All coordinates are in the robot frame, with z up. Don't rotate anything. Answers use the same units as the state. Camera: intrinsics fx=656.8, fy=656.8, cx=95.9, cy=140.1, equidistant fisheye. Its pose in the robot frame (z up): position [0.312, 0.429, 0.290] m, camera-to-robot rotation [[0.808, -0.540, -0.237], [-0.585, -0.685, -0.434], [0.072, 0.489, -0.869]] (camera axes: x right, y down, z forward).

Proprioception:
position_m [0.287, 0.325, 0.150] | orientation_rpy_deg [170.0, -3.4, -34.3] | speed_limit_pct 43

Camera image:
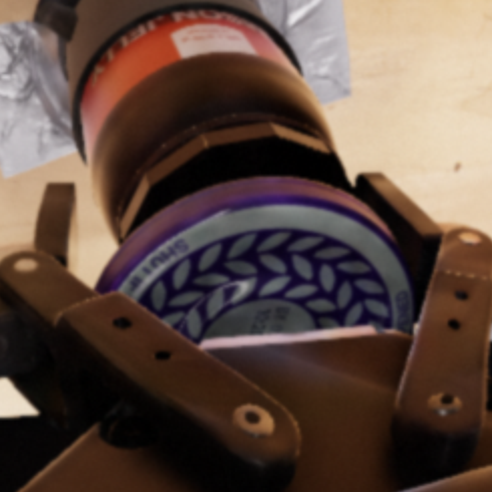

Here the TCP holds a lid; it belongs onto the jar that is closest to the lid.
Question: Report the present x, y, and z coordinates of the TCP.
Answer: [0.287, 0.325, 0.150]

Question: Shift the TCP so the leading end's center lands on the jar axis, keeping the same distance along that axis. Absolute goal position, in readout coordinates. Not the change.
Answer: [0.291, 0.318, 0.150]

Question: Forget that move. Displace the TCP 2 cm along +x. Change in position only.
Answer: [0.020, 0.000, 0.000]

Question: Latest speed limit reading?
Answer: 43%
